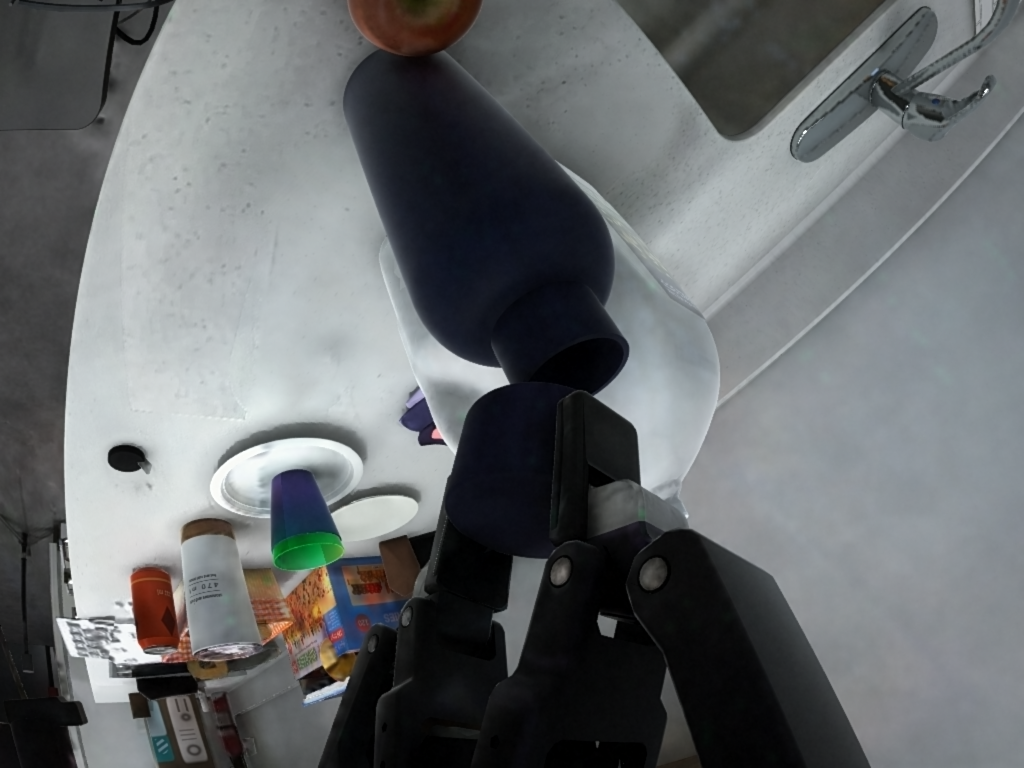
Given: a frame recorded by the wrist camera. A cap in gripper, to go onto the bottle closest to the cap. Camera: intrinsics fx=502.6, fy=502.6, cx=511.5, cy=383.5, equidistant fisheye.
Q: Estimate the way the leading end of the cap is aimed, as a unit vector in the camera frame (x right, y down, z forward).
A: [0.13, -0.70, 0.70]

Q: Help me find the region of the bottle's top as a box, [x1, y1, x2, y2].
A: [518, 332, 629, 413]

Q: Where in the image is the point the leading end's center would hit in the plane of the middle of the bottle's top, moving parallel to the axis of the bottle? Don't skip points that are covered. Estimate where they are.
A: (522, 397)

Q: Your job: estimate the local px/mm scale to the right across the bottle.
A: 3.4

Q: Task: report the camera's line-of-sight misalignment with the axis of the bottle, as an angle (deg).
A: 62

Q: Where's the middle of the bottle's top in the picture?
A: (575, 376)

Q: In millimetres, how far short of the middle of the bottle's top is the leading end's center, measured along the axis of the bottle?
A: 13.3 mm

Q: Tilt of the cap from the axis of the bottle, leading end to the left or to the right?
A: Right

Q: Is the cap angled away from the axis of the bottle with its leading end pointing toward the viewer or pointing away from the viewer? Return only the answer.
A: Away

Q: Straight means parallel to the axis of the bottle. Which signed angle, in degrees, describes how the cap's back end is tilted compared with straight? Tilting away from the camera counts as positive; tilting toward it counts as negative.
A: -22°

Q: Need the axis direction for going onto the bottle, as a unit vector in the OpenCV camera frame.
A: [-0.38, -0.77, 0.51]

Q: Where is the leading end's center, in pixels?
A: (541, 435)

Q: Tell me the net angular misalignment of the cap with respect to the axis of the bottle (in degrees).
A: 32
